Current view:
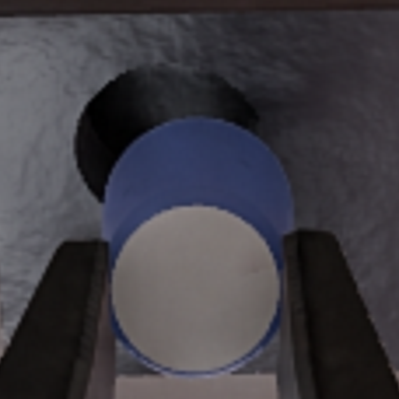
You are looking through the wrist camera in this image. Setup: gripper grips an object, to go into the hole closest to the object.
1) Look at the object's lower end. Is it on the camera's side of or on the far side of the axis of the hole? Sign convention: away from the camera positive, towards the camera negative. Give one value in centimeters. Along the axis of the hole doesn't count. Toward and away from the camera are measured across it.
0.20
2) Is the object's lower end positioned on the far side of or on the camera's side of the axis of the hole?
far side
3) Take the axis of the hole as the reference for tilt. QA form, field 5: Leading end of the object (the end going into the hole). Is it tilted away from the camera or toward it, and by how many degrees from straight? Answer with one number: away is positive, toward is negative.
14°
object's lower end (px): (198, 209)
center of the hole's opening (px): (169, 148)
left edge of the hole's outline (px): (74, 142)
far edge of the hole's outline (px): (164, 229)
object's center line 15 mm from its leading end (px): (195, 286)
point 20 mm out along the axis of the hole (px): (156, 283)
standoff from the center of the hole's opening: 0.71 cm
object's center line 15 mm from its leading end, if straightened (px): (193, 322)
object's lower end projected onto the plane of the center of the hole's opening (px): (200, 166)
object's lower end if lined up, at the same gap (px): (165, 191)
